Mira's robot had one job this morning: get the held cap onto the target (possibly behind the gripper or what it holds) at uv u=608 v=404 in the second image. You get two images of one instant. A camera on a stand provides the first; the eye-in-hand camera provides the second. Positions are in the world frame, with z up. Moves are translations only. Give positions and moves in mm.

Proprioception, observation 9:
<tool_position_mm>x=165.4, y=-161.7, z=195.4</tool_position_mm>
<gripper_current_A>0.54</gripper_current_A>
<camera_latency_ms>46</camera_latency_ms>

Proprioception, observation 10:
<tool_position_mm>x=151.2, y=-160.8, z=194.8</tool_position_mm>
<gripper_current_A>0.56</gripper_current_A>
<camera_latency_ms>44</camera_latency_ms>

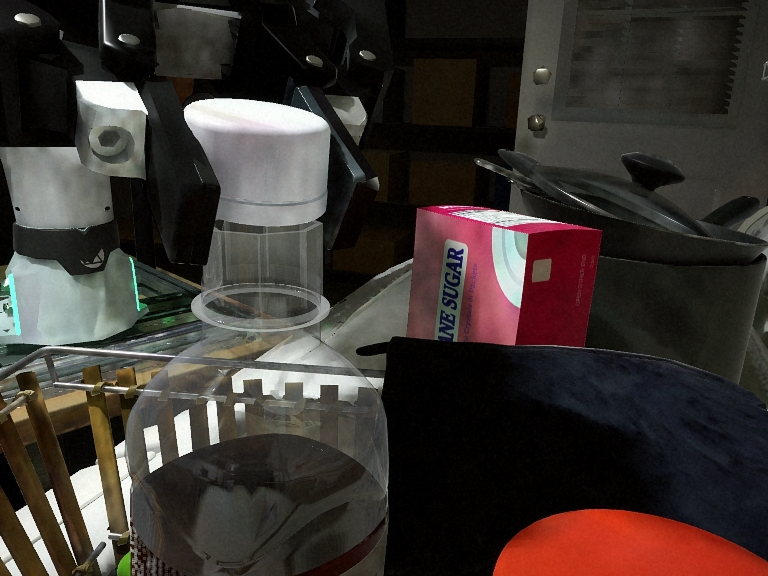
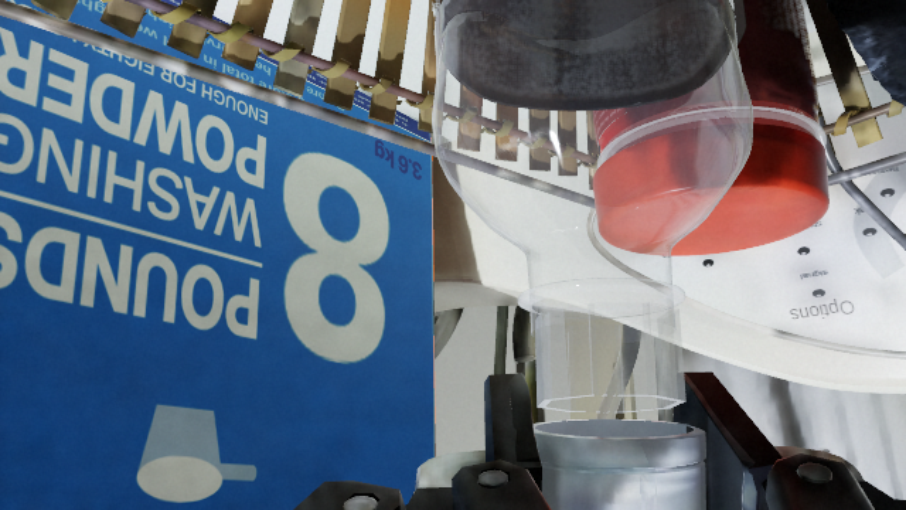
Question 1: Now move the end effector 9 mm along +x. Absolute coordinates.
x=160.2, y=-160.8, z=194.8
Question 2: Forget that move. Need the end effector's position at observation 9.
x=165.4, y=-161.7, z=195.4
